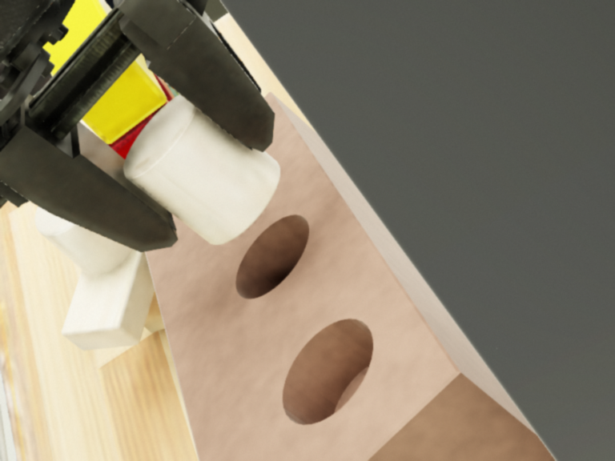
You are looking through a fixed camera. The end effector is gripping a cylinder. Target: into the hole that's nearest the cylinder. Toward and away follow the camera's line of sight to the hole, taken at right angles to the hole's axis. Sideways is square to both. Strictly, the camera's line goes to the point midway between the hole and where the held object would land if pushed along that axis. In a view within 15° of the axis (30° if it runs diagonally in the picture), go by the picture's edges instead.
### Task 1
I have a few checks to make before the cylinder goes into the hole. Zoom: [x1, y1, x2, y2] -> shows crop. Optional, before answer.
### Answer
[120, 40, 470, 390]
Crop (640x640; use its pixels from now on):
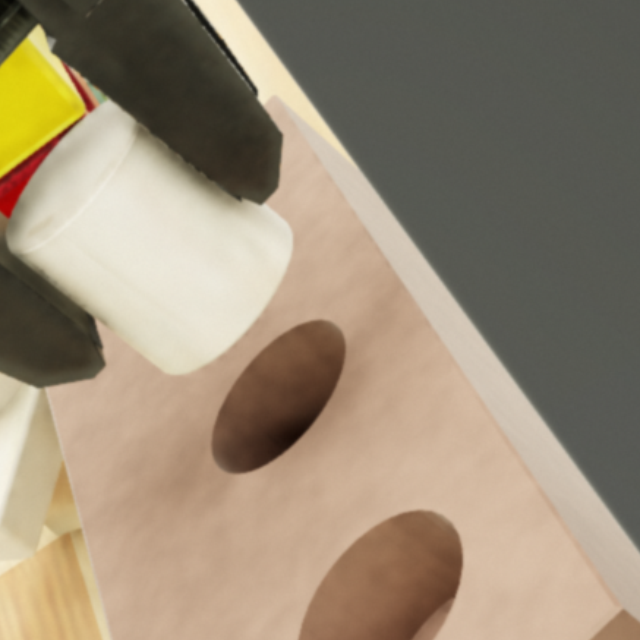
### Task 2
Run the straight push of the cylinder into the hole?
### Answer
Not yet. Swing the cylinder's rear end 2° closer to the camera, pivoting on its leading end. Move the cylinder 7 mm down in the image and 13 mm farther from the camera. Then guide it straight in.
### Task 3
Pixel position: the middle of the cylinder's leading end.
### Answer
(225, 297)
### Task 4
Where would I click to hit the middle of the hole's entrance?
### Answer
(277, 395)
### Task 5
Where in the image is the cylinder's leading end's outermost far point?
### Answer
(197, 275)
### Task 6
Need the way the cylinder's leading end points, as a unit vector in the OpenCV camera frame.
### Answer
[0.69, 0.57, 0.45]
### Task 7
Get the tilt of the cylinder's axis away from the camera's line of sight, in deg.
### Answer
67°
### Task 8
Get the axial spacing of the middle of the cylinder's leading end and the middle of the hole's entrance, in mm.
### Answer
24 mm
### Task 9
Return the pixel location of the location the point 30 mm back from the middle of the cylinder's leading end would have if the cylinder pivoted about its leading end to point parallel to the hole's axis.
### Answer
(75, 173)
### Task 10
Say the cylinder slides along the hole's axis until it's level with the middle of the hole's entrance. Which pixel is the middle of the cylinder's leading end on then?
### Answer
(335, 387)
